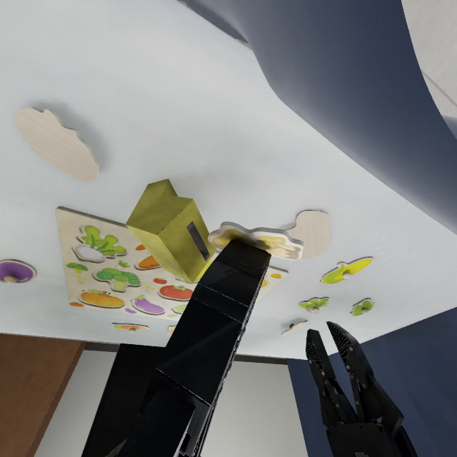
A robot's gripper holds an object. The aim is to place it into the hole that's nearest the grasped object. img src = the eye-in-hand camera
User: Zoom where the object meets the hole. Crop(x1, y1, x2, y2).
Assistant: crop(150, 160, 350, 360)
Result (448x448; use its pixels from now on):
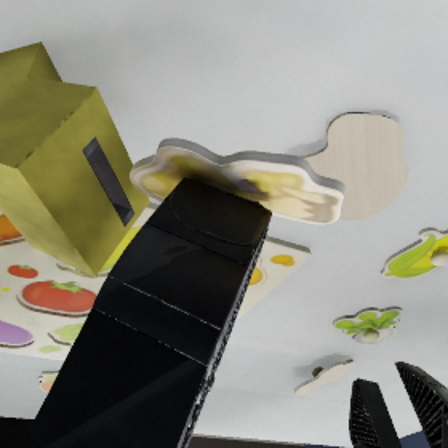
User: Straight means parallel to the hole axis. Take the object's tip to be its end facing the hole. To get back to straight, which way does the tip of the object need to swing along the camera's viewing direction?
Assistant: Toward the camera
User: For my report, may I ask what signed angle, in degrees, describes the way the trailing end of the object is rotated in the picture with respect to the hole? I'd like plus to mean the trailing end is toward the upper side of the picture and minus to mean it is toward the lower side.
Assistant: +11.7°
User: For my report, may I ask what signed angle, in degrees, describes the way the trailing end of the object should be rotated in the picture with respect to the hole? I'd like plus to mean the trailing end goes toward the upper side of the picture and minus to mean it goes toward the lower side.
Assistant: -11.7°
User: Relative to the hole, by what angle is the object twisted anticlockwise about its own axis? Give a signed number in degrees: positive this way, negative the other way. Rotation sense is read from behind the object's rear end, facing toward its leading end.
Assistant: 16.2
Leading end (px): (141, 187)
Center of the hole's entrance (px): (111, 185)
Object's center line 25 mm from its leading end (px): (199, 187)
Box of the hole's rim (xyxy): [87, 144, 131, 220]
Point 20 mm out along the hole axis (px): (155, 199)
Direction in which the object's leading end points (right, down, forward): [-0.76, 0.05, 0.65]
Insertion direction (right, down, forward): [-0.83, -0.19, 0.53]
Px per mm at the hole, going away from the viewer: 1.8
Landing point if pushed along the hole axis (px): (112, 178)
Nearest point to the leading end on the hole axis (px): (140, 194)
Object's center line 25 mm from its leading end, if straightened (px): (204, 206)
